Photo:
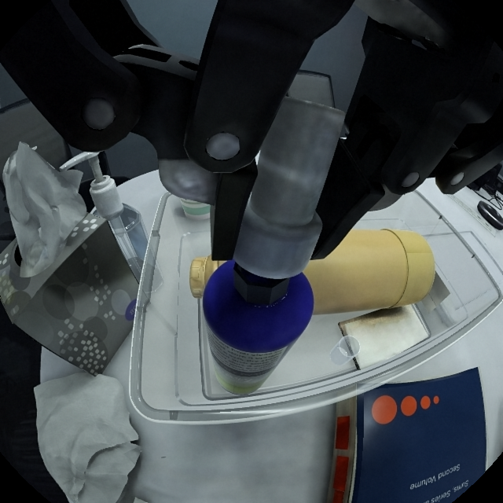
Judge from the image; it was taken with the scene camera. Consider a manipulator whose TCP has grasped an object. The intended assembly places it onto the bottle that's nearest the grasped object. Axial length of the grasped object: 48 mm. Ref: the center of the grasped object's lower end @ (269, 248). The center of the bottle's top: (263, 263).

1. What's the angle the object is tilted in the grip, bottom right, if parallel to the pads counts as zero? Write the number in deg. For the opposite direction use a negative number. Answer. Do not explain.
0
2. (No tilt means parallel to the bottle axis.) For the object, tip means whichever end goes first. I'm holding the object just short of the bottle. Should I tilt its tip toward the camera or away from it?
Away from the camera.
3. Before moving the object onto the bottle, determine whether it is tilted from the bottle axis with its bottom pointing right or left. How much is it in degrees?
6 degrees left
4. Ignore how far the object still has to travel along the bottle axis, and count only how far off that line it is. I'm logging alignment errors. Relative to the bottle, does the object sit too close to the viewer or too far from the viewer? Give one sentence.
It sits too close to the viewer.
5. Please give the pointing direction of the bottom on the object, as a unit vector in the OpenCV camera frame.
[-0.14, 0.75, 0.65]
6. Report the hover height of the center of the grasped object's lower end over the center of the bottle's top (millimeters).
9.9
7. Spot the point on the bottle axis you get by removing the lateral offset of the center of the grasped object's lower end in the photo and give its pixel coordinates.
(265, 244)
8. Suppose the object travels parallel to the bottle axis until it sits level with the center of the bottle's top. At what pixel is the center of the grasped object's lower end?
(267, 267)
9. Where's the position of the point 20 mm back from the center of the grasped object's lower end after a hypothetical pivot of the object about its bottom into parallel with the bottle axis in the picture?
(275, 198)
